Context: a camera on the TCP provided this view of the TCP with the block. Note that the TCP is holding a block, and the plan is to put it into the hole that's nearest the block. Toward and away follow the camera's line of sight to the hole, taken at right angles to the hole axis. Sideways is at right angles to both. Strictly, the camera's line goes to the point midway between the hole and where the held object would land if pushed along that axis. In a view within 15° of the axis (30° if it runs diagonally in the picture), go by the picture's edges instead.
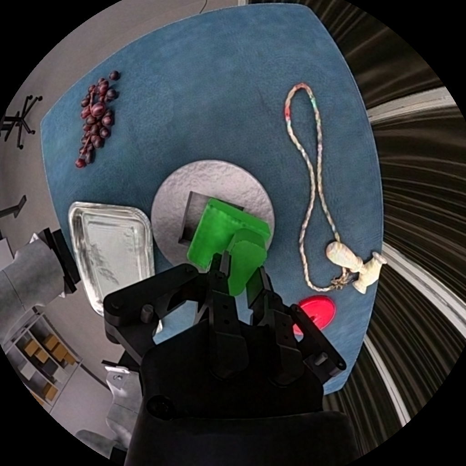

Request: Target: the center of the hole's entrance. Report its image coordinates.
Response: (209, 226)

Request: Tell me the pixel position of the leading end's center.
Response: (227, 236)

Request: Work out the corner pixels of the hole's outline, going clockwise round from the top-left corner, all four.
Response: (190, 190), (245, 207), (227, 258), (177, 243)

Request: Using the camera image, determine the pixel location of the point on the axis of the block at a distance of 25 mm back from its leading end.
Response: (224, 248)

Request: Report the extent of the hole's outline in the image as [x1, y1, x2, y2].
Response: [177, 190, 245, 258]

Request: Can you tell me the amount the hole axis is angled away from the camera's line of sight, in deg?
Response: 19 degrees

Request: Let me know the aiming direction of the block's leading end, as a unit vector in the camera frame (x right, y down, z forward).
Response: [0.07, -0.44, 0.89]

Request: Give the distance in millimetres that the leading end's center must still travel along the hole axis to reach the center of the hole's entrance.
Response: Can't tell exactly at this size: roughly 21 to 43 mm. A closer look would help.

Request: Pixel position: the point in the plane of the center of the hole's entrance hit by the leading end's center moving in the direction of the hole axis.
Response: (228, 229)

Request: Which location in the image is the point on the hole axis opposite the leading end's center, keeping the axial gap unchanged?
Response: (205, 232)

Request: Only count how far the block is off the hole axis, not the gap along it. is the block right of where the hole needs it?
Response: yes

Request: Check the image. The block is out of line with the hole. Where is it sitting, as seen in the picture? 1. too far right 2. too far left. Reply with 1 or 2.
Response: 1

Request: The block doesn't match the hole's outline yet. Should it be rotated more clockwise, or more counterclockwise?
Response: It should be rotated more counterclockwise.

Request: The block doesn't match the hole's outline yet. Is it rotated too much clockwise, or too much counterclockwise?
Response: It's rotated too much clockwise.

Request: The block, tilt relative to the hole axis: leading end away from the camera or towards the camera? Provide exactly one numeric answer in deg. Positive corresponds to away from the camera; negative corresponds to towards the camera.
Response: -8

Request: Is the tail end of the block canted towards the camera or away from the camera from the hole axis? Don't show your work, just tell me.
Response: Away

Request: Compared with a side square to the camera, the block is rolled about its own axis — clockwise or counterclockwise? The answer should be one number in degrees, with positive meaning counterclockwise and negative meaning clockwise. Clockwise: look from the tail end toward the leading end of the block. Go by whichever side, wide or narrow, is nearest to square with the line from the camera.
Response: -14
